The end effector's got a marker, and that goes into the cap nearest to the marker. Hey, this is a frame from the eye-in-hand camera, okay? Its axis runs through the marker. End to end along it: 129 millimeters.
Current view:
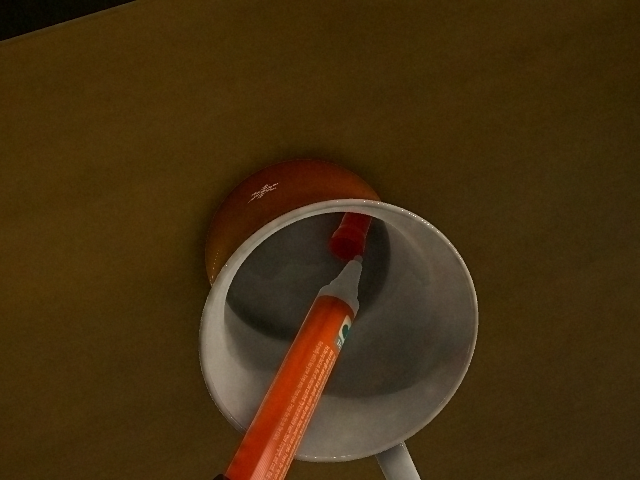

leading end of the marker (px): (359, 257)
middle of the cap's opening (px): (345, 248)
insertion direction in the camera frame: [0.31, -0.68, 0.66]
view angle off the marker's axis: 48°
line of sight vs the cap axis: 48°
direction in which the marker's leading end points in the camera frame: [0.37, -0.64, 0.67]
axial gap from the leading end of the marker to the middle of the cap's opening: 4.4 mm
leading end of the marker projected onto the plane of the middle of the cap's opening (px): (361, 249)
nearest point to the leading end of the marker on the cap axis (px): (342, 255)
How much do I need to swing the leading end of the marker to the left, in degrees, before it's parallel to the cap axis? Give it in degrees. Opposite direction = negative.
4
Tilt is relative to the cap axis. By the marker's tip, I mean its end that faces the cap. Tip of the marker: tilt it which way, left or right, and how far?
4° to the left
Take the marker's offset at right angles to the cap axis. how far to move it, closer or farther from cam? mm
farther, 2.9 mm
